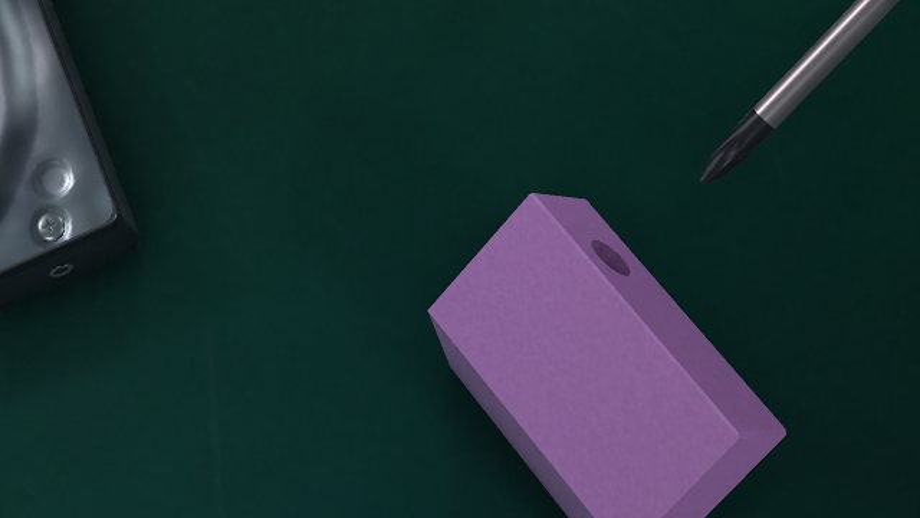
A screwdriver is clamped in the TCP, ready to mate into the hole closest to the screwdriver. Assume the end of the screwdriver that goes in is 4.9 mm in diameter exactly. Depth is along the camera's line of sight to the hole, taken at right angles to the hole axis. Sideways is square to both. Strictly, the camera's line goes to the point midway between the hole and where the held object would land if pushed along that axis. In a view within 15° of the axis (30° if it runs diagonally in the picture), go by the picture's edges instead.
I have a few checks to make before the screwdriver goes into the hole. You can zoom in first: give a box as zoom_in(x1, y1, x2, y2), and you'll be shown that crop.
zoom_in(500, 10, 800, 310)
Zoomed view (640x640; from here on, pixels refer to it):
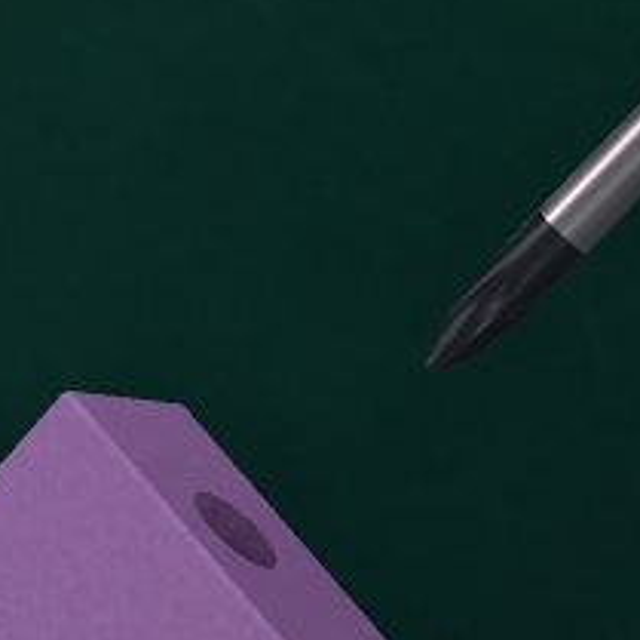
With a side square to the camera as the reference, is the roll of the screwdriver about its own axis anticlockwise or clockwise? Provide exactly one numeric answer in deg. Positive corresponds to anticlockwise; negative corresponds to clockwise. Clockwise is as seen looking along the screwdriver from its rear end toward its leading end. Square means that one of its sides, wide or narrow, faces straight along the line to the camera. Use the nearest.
-21
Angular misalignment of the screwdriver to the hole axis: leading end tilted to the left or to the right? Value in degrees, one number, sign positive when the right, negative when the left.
-2
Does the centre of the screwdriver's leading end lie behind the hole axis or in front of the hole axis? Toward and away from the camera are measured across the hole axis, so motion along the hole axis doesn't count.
in front
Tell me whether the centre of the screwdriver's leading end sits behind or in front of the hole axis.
in front
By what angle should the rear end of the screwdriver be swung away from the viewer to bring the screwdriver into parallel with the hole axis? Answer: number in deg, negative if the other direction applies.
-7
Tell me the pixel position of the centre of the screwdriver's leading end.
[430, 367]
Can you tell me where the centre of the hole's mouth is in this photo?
[235, 529]
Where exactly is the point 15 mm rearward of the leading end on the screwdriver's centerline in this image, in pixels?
[573, 222]
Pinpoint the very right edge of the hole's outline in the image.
[276, 566]
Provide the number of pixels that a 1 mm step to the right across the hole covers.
13.1
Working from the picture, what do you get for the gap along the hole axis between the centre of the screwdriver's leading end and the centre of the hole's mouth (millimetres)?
20.7 mm
